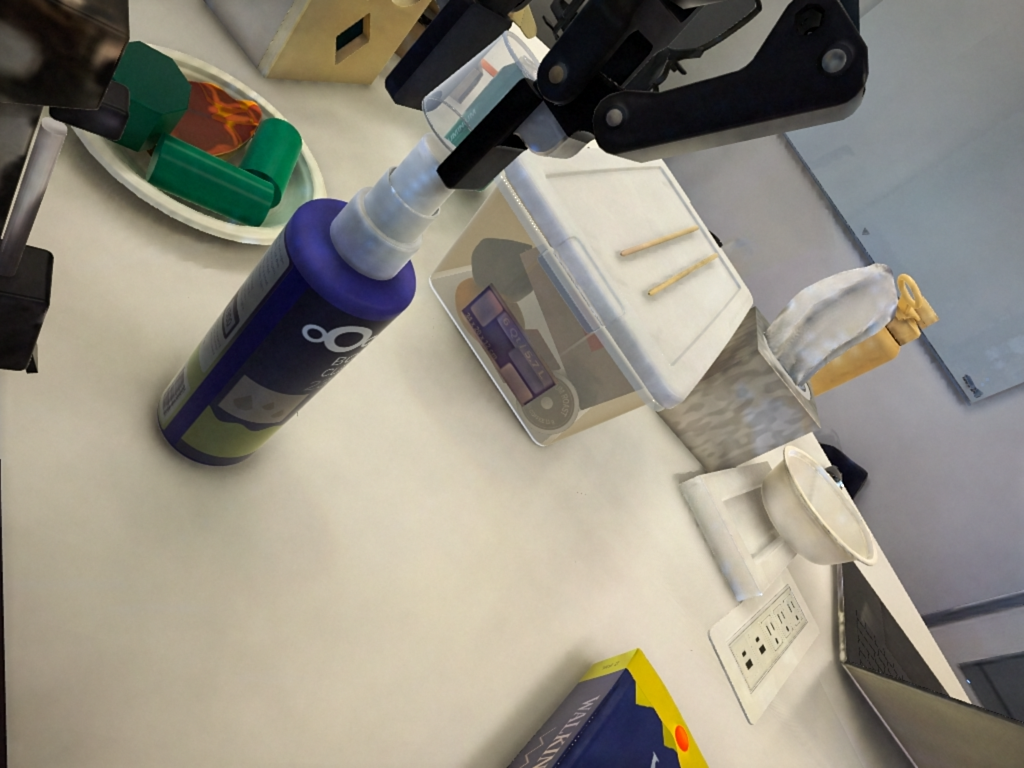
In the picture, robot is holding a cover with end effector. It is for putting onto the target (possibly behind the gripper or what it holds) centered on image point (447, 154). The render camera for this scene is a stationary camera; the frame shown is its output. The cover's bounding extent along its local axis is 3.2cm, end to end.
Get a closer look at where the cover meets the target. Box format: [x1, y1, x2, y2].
[380, 0, 590, 210]
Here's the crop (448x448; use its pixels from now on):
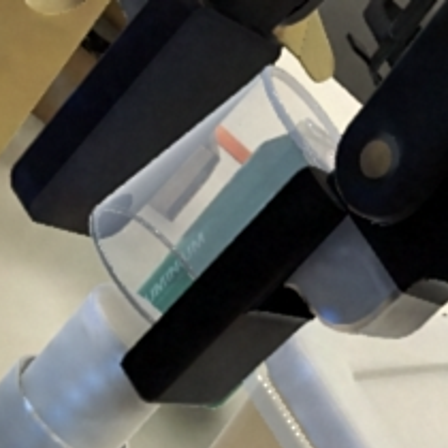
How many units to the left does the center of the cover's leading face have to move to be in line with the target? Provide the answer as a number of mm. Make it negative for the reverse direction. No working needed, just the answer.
-2.9
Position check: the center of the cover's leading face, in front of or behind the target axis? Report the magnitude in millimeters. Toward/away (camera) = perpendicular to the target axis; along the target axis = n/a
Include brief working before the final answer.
Leading end at (156,282), target at (144,328)
Gap along the axis ≈ 3.5 mm
Pushed straight on, it lands at (142,299)
Its miss has a component of 19.1 px away from the viewer
Scale that way ≈ 2.83 px/mm
Offset = 19.1 / 2.83 = 6.7 mm
Answer: behind, 6.7 mm
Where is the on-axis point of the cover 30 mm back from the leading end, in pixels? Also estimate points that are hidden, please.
(306,133)
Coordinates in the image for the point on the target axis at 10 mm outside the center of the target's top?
(188,279)
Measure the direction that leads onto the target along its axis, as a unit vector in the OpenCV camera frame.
[-0.68, 0.48, 0.56]
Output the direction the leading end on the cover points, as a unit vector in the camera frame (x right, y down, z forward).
[-0.73, 0.44, 0.53]
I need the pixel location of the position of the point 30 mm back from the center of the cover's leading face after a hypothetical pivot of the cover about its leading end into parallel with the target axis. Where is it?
(296,121)
